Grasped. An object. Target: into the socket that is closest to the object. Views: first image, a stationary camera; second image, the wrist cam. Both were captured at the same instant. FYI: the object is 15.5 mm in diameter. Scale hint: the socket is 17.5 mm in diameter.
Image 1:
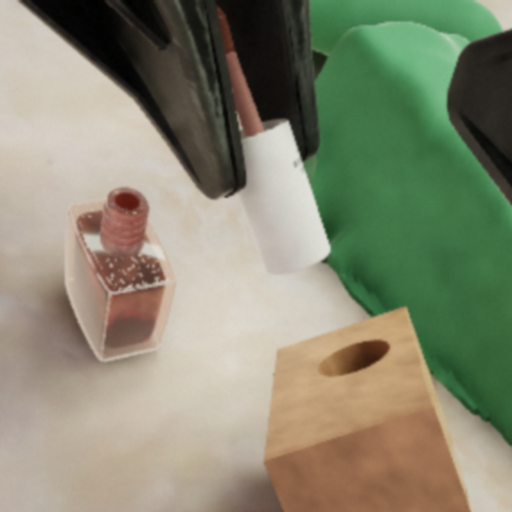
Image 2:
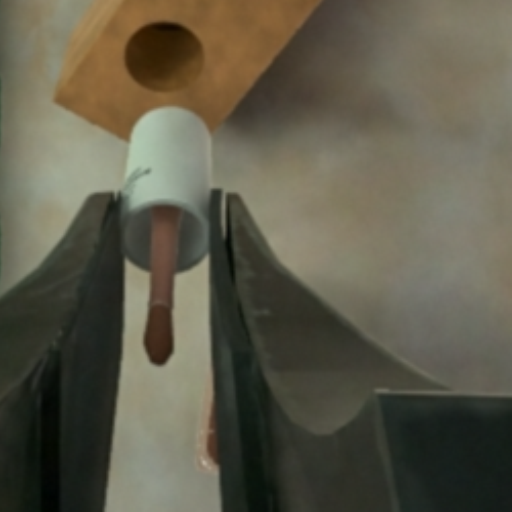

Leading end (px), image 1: (298, 262)
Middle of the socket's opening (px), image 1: (353, 357)
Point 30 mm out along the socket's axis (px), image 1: (308, 237)
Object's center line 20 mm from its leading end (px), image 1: (270, 179)
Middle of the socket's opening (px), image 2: (164, 57)
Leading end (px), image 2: (171, 140)
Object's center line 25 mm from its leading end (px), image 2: (166, 215)
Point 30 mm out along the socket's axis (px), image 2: (159, 134)
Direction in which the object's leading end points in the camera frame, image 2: [-0.01, -0.45, 0.89]
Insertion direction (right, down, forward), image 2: [-0.01, -0.50, 0.87]
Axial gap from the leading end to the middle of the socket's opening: 24.8 mm
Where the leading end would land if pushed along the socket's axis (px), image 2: (174, 76)
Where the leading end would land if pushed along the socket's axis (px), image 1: (335, 359)
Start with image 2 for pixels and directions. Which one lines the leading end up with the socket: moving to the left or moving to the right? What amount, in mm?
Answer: Left, 2.3 mm
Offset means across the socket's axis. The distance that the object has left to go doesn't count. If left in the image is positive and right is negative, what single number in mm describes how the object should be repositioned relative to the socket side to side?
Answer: +2.3 mm
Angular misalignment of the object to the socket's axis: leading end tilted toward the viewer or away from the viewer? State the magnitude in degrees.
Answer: Away, 3°
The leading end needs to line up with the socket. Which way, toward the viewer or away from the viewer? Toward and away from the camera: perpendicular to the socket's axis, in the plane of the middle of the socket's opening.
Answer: Toward
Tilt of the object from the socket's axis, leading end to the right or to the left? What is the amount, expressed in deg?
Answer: 0°
